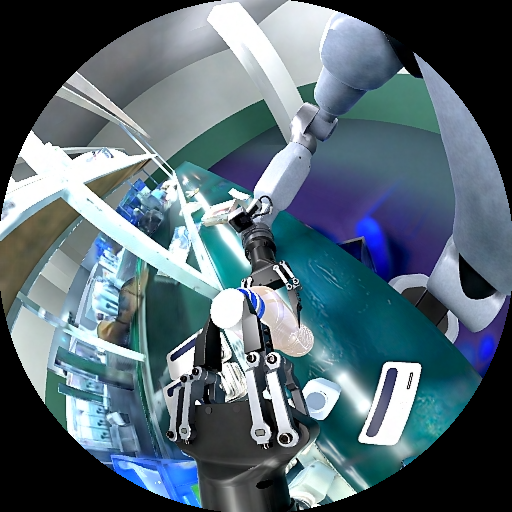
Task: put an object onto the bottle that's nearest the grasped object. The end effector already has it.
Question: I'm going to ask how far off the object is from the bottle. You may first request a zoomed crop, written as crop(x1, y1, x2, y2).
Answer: crop(190, 250, 290, 350)
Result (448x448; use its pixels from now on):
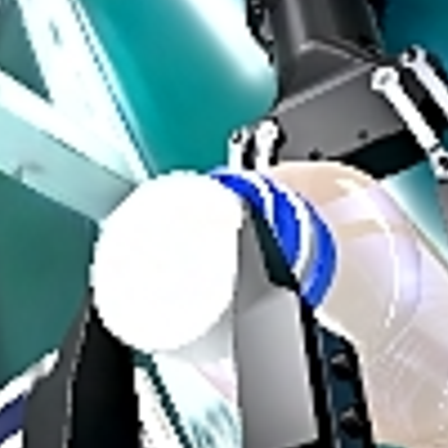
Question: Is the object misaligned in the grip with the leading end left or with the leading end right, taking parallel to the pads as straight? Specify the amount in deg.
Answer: 0°
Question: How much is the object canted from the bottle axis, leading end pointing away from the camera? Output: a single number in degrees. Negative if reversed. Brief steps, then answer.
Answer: If it were straight, the object would be seen about 40° from end-on
It's seen about 37° from end-on
Its rear end leans 40 - 37 = 3° closer to the camera, so its leading end points farther from the camera
Answer: +3
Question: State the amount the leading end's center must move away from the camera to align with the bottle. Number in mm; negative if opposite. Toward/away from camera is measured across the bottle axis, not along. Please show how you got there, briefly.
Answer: Leading end at (205, 278), bottle at (213, 228)
Gap along the axis ≈ 2.0 mm
Pushed straight on, it lands at (210, 281)
Its miss has a component of 26.5 px closer to the camera
Scale that way ≈ 3.62 px/mm
Offset = 26.5 / 3.62 = 7.3 mm
Answer: +7.3
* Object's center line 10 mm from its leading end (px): (177, 265)
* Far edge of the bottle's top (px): (170, 202)
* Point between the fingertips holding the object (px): (179, 234)
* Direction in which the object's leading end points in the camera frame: [0.45, 0.51, 0.73]
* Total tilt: 4°
